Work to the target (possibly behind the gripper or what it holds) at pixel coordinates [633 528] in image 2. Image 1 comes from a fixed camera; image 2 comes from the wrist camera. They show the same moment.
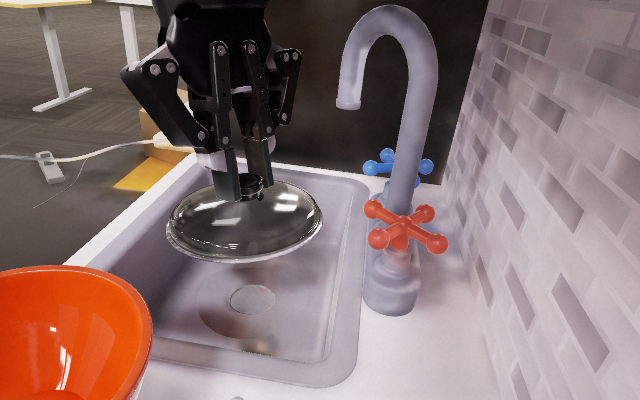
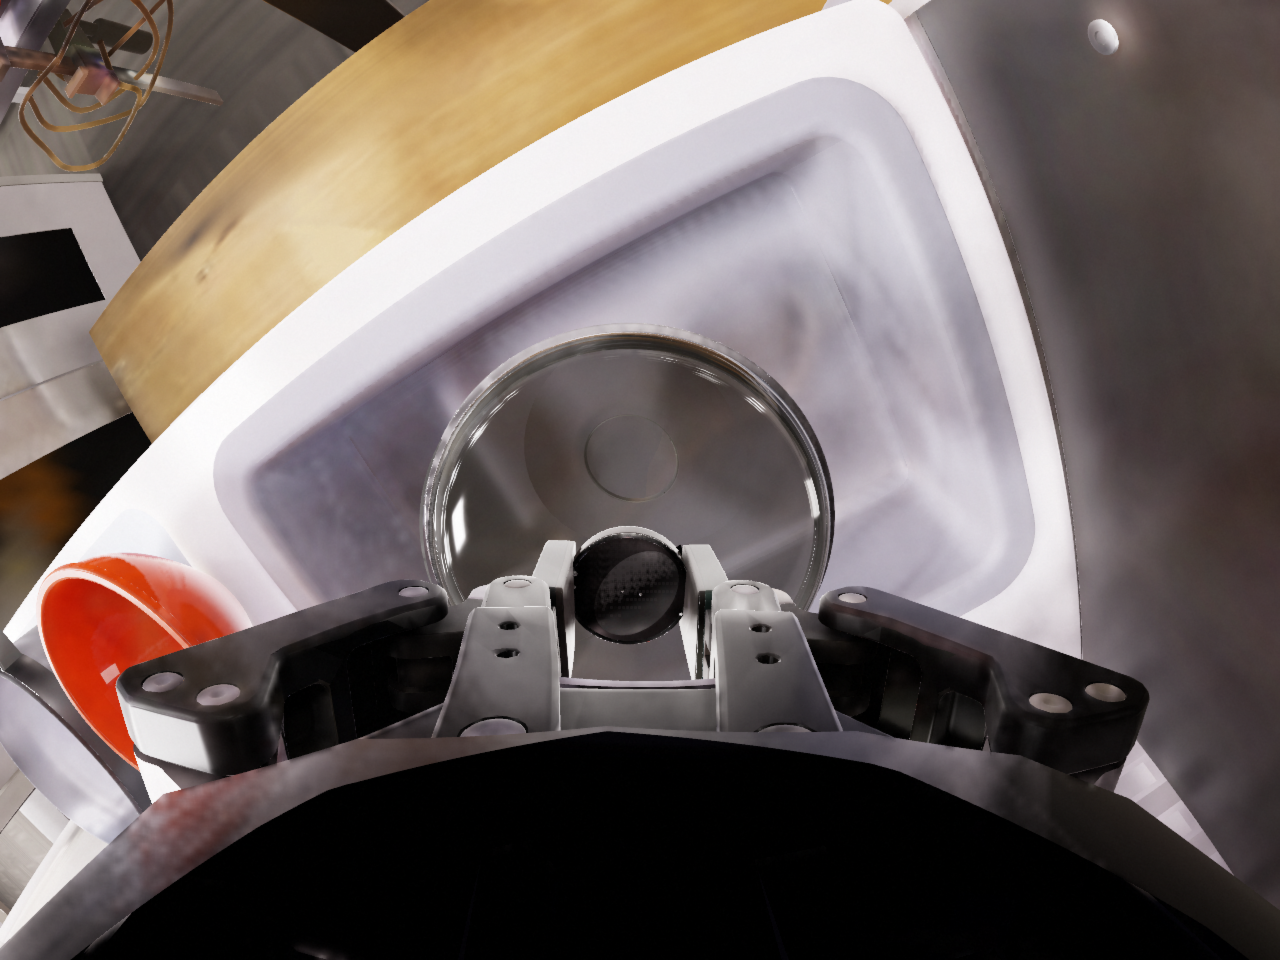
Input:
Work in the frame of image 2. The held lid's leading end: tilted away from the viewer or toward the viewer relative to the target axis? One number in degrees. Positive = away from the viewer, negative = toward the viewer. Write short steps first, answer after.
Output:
Leading end at (629, 536)
30 mm back along its center line: (628, 581)
If it were straight, that would be at (628, 592)
The difference has a component of 10.4 px toward the viewer
At about 3.43 px/mm, that's 10.4 / 3.43 = 3.0 mm
Its rear end leans asin(3.0 / 30) = 6° that way, so its leading end points away from the viewer
=> 6

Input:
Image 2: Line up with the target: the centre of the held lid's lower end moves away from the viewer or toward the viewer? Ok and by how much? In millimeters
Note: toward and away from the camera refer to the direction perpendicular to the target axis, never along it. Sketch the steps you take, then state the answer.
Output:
Image 2: leading end at (629, 536), target at (633, 528)
Image 1: leading end at (247, 221), target at (250, 232)
Let g be the gap along the axis, d the offset away from image 2's camera, and s the offset to the right in image 2
s ≈ -1.1 mm
In image 2 it looks 2.1 mm out along the axis: 0.45 g + 0.89 d + 0.01 s = 2.1
In image 1 it looks 9.3 mm out along the axis: 0.83 g - 0.41 d + 0.39 s = 9.3
Solving: g = 10.3 mm, d = -2.8 mm
=> 2.8 mm away

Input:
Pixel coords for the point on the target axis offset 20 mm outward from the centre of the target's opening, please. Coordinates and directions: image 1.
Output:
(250, 211)

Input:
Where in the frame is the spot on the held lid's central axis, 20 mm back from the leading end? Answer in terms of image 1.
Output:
(245, 198)

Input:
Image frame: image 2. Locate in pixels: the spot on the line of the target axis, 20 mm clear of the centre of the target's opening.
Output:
(632, 561)

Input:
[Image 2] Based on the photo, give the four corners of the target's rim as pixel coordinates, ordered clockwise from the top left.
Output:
(238, 481), (853, 118), (1008, 560), (492, 782)

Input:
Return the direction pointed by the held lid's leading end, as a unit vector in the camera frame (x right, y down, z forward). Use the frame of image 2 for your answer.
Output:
[-0.01, -0.29, 0.96]

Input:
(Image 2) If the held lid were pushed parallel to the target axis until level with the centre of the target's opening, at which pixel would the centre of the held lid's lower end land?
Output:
(629, 520)

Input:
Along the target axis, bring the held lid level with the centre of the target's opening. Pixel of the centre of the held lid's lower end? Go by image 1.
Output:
(247, 231)

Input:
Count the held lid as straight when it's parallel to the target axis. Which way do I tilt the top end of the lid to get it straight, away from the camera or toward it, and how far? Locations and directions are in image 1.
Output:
Toward the camera, 4 degrees

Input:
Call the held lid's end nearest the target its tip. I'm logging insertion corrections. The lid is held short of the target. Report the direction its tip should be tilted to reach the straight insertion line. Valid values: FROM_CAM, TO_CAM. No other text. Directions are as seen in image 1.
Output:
FROM_CAM
